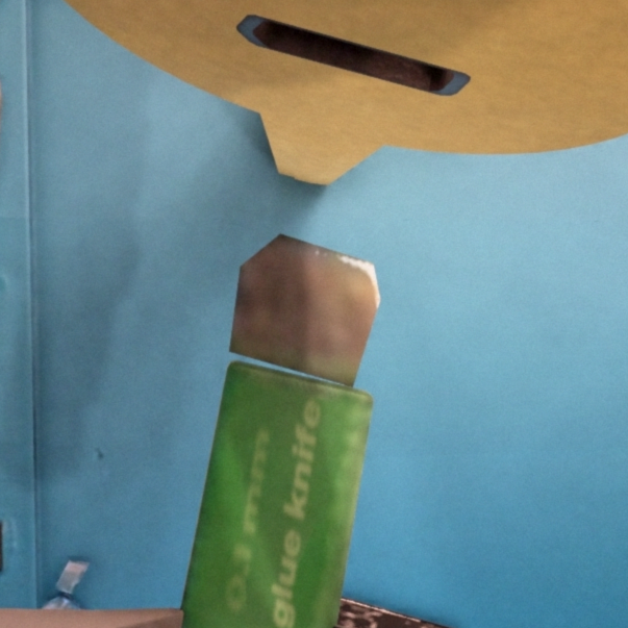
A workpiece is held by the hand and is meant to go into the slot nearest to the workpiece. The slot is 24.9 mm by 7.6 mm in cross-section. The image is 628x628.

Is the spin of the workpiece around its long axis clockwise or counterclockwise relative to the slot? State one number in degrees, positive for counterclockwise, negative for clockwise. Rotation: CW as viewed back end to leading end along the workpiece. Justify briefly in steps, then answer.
Across its leading end, its midline runs from (271, 231) to (374, 253)
Matched to the slot, that would run from (271, 231) to (374, 252)
So it's rolled about 1° clockwise
=> -1

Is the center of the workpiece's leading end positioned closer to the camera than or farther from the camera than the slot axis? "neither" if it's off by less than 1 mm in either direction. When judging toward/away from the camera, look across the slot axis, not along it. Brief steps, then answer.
Leading end at (323, 242), slot at (352, 57)
Gap along the axis ≈ 22.2 mm
Pushed straight in, it lands at (358, 86)
Its miss has a component of 26.3 px farther from the camera
Scale that way ≈ 2.89 px/mm
Offset = 26.3 / 2.89 = 9.1 mm
=> farther

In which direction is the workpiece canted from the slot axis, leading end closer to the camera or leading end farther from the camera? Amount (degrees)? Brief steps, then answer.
If it were straight, the workpiece would be seen about 86° from end-on
It's seen about 84° from end-on
Its back end leans 86 - 84 = 2° closer to the camera, so its leading end points farther from the camera
=> farther, 2°

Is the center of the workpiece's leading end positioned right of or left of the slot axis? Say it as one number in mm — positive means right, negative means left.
1.6

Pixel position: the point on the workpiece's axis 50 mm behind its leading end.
(256, 593)

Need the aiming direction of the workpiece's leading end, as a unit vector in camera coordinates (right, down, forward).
[0.19, -0.98, 0.00]
